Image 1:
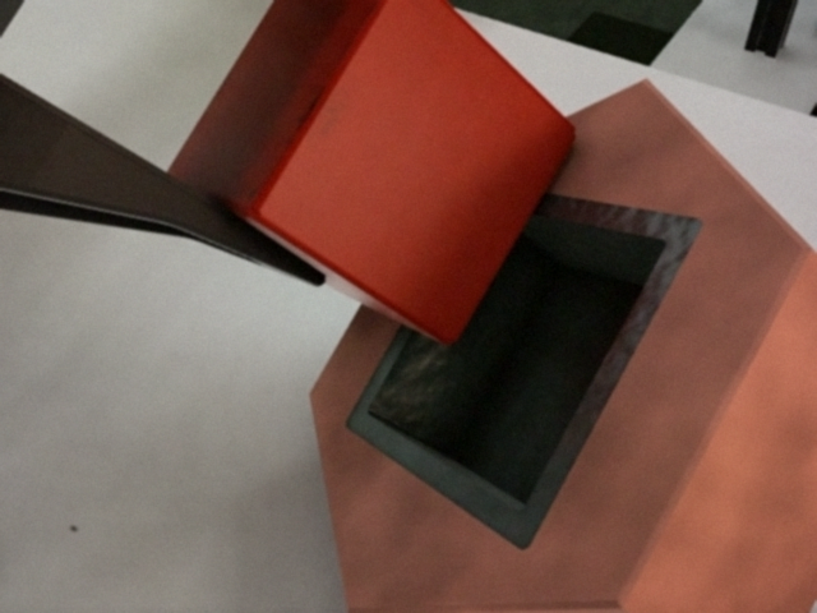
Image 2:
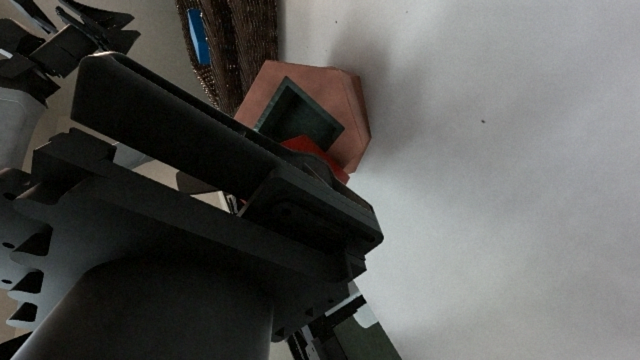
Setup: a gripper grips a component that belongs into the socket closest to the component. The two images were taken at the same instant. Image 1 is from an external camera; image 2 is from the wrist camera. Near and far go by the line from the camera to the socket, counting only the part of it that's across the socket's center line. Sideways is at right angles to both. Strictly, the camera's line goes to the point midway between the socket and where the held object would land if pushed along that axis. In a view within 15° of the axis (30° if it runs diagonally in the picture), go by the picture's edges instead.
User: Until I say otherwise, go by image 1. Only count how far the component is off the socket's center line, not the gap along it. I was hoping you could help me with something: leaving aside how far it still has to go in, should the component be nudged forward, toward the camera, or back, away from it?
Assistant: forward

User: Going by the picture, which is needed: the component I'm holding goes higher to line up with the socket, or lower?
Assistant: lower

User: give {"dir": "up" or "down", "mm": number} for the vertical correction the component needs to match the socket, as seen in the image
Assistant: {"dir": "down", "mm": 12.9}
